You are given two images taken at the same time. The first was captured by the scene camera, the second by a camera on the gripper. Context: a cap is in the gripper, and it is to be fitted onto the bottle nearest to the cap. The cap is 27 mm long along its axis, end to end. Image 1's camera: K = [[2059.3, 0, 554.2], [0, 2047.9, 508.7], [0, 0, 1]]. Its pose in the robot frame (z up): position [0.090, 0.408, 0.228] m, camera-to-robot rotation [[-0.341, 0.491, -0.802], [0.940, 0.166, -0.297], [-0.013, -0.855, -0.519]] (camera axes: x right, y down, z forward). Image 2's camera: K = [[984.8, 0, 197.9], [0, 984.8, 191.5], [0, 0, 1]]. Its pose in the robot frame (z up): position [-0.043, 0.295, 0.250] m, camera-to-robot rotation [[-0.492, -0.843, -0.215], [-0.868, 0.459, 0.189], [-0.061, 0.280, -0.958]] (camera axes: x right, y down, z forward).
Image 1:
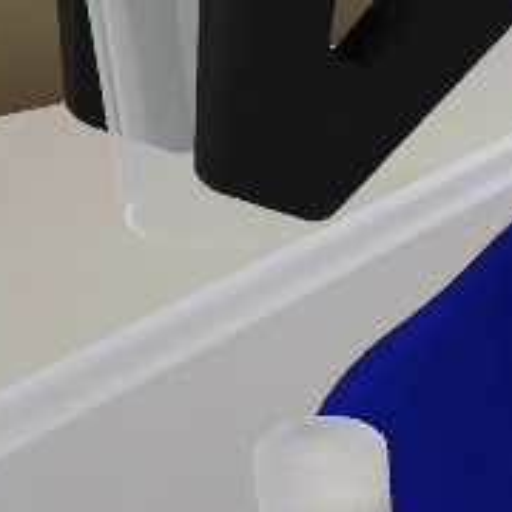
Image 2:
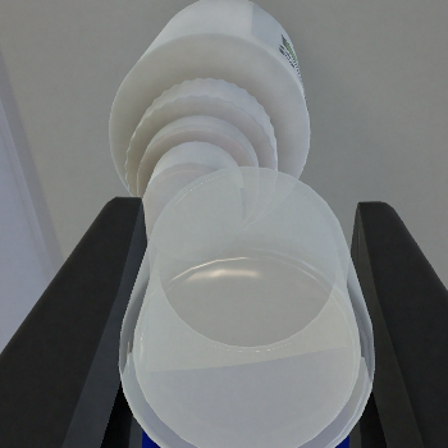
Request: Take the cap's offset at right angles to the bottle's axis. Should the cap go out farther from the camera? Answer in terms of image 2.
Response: Yes
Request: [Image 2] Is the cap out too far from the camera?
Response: No
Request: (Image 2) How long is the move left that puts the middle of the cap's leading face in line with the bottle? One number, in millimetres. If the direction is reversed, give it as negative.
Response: 7.4
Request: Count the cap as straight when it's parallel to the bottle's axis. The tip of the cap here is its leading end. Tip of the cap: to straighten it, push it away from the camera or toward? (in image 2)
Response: Toward
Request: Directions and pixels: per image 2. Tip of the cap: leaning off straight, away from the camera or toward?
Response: Away
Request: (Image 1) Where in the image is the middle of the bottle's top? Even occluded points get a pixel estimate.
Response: (319, 443)
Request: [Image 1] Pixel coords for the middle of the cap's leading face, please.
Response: (235, 207)
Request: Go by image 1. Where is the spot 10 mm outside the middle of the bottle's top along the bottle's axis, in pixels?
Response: (312, 356)
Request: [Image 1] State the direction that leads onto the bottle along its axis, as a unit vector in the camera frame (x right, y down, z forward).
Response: [0.01, 0.85, 0.52]
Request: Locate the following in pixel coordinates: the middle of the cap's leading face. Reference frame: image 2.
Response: (247, 262)
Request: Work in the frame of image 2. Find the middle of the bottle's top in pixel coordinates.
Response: (190, 215)
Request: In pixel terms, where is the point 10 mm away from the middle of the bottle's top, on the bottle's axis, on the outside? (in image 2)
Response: (185, 239)
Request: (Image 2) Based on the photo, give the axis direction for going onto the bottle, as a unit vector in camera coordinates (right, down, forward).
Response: [0.06, -0.28, 0.96]
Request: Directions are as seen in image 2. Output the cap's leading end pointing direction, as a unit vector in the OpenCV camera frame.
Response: [0.05, -0.25, 0.97]
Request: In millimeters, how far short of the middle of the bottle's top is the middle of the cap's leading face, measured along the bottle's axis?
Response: 24.2 mm
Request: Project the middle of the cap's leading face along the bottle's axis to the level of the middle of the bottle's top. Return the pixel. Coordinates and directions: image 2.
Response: (249, 198)
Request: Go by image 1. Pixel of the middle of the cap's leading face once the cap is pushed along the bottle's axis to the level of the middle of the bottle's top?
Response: (257, 424)
